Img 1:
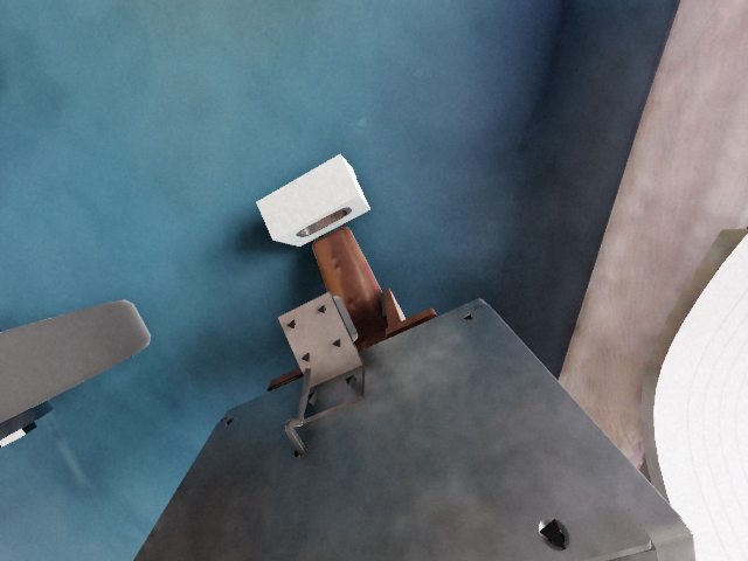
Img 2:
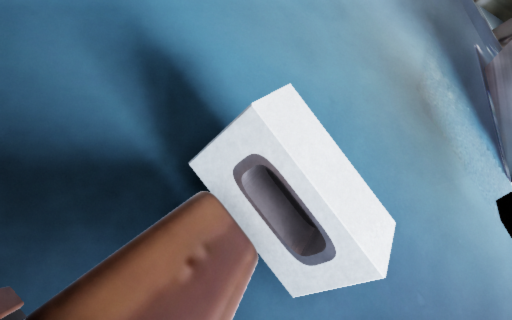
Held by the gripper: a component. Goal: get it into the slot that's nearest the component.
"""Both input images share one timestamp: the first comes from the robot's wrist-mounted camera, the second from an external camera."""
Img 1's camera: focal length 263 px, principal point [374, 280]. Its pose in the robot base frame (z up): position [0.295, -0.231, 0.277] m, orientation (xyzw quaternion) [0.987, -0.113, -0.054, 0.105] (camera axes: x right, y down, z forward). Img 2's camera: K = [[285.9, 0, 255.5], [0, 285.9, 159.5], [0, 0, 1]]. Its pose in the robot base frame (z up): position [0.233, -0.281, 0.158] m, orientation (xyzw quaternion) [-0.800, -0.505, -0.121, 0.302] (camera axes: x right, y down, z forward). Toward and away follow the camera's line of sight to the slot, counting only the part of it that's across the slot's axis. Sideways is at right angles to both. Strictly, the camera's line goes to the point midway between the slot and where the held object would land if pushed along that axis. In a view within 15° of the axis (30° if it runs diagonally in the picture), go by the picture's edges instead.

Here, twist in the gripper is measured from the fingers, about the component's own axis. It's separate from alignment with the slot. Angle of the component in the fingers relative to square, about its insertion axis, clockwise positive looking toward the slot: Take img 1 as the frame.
+2°

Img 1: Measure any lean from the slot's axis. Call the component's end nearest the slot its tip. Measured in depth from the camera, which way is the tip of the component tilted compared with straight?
Away from the camera

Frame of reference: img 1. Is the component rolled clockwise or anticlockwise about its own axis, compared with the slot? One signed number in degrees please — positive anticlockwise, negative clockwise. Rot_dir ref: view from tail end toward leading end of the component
-2

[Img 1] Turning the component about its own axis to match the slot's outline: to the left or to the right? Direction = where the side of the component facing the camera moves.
left

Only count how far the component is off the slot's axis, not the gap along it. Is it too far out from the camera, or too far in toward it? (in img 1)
Too far out from the camera, 25.5 mm.

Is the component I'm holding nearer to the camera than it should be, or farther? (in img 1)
It's farther than it should be.

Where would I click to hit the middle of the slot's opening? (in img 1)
[324, 222]

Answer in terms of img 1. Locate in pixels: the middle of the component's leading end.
[330, 235]

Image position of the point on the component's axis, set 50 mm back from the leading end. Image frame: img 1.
[352, 287]

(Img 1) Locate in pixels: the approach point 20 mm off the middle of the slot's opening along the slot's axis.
[335, 246]

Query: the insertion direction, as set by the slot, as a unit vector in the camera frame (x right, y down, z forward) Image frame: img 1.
[-0.42, -0.91, 0.06]

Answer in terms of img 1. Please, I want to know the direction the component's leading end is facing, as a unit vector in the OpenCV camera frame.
[-0.39, -0.88, 0.26]

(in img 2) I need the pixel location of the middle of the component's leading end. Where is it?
[227, 225]

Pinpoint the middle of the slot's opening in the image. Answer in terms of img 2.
[282, 212]

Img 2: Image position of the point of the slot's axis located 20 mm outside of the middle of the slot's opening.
[254, 248]

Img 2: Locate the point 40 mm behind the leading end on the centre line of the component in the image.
[164, 303]

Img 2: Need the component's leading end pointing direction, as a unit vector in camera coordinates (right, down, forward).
[0.34, -0.32, 0.88]

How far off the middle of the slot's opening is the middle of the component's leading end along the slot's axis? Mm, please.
3.2 mm

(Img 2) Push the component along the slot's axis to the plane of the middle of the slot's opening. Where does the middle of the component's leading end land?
[231, 221]

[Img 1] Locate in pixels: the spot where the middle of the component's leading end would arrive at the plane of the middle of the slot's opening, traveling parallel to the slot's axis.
[328, 231]

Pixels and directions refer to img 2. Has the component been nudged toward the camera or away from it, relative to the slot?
Away from it

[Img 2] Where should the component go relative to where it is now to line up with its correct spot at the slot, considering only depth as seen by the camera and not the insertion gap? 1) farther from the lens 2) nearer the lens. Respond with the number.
2
